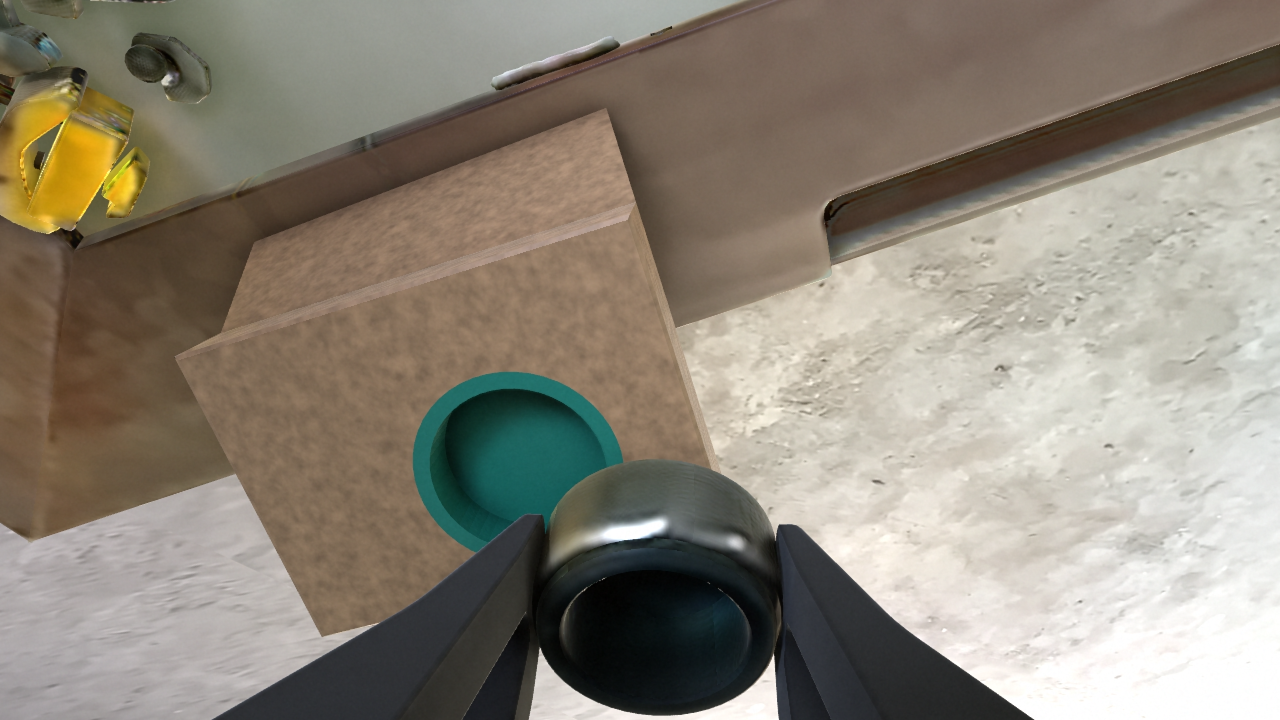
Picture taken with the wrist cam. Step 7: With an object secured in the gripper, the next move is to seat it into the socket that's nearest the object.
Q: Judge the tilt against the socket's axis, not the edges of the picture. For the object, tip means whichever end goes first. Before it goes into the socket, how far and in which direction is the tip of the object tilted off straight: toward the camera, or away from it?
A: 10.2° toward the camera

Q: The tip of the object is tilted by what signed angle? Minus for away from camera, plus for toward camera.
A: +10.2°

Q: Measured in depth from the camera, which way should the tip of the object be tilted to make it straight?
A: Away from the camera

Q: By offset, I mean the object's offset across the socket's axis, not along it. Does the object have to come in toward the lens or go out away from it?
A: out

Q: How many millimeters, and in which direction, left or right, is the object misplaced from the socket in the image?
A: 28 mm, right

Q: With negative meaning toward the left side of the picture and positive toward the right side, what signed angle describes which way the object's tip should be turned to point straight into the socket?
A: +2.5°

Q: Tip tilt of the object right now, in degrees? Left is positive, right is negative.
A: +2.5°
